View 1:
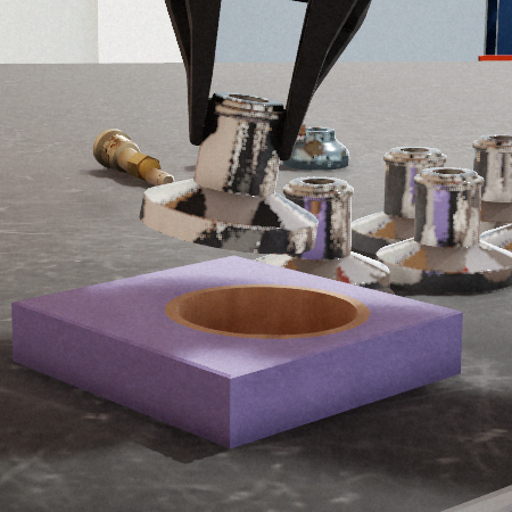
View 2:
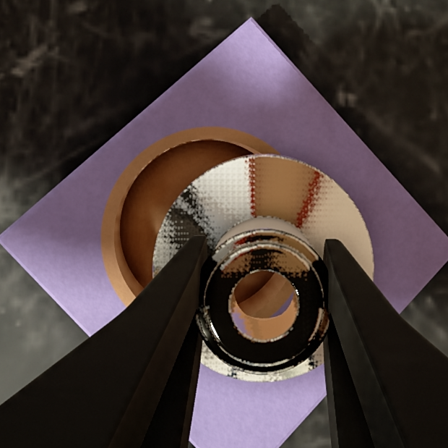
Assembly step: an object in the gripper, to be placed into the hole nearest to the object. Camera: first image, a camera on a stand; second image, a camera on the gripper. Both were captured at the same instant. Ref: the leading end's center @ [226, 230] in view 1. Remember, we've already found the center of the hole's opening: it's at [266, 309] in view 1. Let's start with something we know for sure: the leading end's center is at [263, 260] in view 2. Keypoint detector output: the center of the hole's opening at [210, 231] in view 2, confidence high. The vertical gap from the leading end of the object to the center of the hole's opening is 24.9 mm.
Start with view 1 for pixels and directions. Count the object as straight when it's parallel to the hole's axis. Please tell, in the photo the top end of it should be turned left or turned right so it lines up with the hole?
left
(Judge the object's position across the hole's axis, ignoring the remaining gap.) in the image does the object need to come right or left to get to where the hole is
right
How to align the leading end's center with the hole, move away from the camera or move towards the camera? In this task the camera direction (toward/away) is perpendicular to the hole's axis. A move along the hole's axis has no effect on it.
towards
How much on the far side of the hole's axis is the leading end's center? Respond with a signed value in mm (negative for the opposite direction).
3.9
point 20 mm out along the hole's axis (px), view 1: [266, 248]
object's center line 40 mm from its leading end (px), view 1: [247, 107]
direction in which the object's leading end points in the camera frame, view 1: [-0.15, 0.97, 0.19]
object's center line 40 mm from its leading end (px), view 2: [263, 301]
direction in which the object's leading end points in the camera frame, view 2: [-0.03, 0.10, 0.99]
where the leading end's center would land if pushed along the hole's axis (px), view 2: [251, 244]
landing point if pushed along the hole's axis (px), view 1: [226, 305]
